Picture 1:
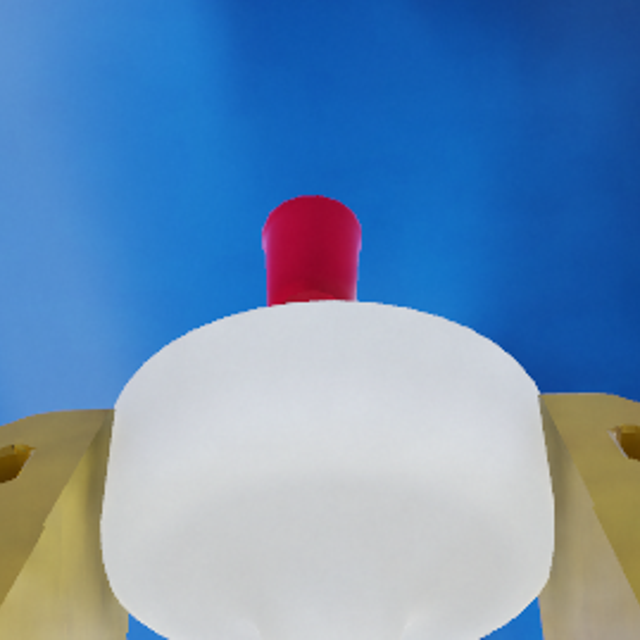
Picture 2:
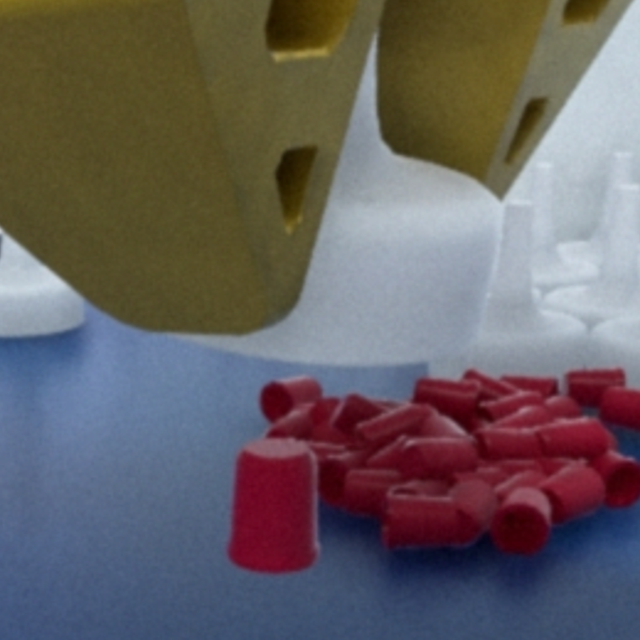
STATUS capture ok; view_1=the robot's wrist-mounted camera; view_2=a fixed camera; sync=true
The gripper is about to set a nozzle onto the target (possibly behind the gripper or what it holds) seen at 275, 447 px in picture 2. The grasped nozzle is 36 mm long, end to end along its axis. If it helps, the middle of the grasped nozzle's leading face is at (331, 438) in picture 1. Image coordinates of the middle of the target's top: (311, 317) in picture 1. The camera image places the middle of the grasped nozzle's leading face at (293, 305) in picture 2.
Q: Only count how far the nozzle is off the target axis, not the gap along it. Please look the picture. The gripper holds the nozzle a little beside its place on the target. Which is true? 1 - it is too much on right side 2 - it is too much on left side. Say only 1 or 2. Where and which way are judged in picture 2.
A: 1
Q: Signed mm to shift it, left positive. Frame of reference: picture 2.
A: 1.2 mm
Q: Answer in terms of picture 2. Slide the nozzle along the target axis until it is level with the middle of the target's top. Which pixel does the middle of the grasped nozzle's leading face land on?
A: (288, 444)
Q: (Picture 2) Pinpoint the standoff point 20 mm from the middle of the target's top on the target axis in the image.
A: (282, 220)
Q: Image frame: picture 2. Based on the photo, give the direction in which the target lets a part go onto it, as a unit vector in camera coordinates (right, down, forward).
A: [0.02, 0.93, 0.38]
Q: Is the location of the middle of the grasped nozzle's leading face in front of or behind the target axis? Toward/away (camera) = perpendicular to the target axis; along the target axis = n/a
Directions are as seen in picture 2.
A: behind
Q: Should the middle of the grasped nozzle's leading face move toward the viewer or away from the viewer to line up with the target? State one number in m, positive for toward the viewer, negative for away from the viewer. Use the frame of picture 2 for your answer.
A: 0.0011
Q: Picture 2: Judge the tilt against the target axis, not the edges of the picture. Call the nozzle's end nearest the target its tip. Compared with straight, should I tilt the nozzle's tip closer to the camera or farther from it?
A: Closer to the camera.
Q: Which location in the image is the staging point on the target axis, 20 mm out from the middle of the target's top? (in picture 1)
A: (309, 514)
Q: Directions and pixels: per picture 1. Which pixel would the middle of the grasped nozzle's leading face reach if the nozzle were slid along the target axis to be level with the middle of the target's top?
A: (330, 321)
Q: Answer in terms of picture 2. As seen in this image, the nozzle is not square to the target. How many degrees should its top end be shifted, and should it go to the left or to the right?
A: 6 degrees, to the left
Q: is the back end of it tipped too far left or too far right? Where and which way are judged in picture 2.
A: right
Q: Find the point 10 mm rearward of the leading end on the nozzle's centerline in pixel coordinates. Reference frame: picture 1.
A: (331, 557)
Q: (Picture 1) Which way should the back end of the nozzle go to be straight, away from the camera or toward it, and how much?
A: Toward the camera, 7 degrees.
